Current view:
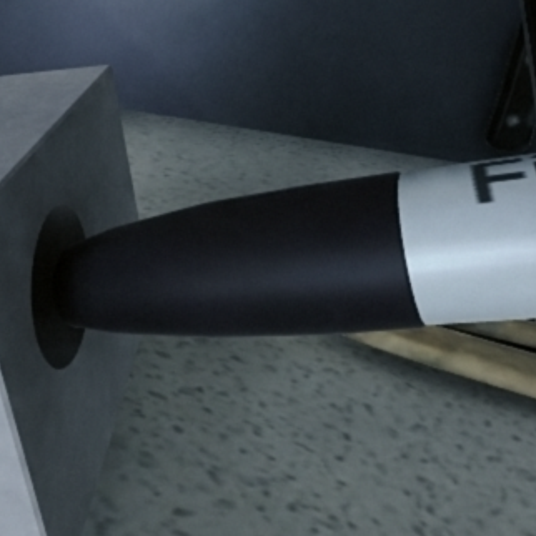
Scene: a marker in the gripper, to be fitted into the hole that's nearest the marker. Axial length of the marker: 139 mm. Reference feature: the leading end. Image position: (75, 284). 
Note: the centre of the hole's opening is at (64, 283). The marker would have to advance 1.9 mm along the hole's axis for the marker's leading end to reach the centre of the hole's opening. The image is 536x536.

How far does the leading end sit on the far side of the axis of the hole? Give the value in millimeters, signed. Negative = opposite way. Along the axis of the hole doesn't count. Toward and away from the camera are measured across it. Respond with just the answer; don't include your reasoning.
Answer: -0.3

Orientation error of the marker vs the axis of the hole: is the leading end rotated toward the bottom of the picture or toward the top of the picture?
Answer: down

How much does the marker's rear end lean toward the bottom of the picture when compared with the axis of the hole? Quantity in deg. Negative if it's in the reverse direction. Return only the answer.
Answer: -3

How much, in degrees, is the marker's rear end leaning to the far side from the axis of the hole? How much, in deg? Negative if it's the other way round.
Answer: -14

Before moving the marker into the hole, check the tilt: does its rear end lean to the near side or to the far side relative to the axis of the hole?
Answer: near side

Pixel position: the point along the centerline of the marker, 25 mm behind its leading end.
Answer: (224, 267)

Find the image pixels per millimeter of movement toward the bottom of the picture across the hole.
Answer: 6.5

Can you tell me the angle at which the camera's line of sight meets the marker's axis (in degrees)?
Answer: 57

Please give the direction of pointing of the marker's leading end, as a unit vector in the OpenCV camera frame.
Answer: [-0.92, 0.17, 0.35]

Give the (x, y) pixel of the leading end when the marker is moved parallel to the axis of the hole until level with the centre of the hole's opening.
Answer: (63, 285)
